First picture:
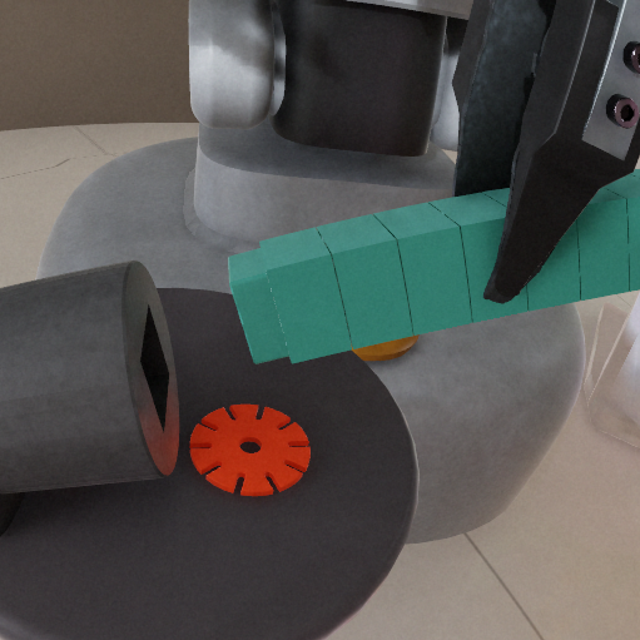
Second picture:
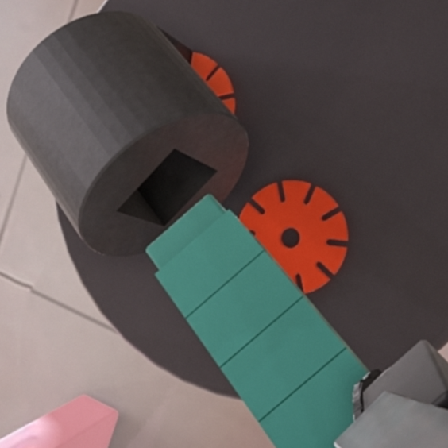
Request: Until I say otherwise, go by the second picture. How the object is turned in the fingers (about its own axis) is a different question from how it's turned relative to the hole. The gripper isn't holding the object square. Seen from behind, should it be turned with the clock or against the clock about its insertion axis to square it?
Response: It should be turned against the clock.

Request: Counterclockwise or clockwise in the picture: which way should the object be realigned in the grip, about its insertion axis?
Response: counterclockwise

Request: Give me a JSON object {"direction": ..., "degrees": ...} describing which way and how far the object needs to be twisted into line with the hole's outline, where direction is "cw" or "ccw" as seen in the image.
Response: {"direction": "ccw", "degrees": 12}

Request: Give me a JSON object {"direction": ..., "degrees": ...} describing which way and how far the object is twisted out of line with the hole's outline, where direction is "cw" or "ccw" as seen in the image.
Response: {"direction": "cw", "degrees": 12}

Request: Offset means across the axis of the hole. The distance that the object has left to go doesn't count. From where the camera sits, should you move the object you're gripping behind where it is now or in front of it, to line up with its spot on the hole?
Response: Behind

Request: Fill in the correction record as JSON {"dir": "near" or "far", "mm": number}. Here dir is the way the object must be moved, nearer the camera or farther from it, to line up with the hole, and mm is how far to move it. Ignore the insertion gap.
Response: {"dir": "far", "mm": 11.5}

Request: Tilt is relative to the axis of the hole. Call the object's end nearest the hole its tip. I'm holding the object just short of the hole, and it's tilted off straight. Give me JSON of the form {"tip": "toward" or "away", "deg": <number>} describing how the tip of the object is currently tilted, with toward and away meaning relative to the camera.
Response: {"tip": "away", "deg": 7}

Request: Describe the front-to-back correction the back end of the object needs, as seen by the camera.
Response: Leaning away from the camera

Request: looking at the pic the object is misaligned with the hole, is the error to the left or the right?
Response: to the left

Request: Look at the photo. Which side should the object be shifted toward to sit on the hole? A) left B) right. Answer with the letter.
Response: B

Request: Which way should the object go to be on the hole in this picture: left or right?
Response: right
